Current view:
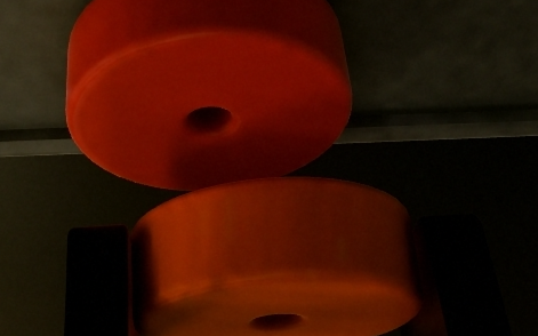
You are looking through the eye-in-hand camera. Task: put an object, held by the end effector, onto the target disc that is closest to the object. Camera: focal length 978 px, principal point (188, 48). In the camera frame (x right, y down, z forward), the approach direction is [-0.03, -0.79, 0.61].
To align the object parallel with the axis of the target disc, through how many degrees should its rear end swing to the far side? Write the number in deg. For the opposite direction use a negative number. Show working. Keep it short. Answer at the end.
Leading end at (268, 227)
10 mm back along its center line: (276, 309)
If it were straight, that would be at (275, 305)
The difference has a component of 4.6 px to the far side
At about 3.43 px/mm, that's 4.6 / 3.43 = 1.3 mm
Its rear end leans asin(1.3 / 10) = 7° that way, so its leading end points to the near side
So: -7
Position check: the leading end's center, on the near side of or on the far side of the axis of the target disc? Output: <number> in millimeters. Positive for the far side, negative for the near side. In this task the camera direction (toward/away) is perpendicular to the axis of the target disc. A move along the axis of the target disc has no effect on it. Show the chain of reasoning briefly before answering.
Leading end at (268, 227), target disc at (209, 124)
Gap along the axis ≈ 8.0 mm
Pushed straight on, it lands at (263, 171)
Its miss has a component of 50.2 px to the far side
Scale that way ≈ 4.32 px/mm
Offset = 50.2 / 4.32 = 11.6 mm
So: 11.6
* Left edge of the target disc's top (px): (66, 134)
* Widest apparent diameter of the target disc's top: 288 px
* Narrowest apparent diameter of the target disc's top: 158 px
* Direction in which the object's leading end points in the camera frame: [-0.05, -0.86, 0.50]
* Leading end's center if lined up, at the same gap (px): (213, 183)
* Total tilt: 8°
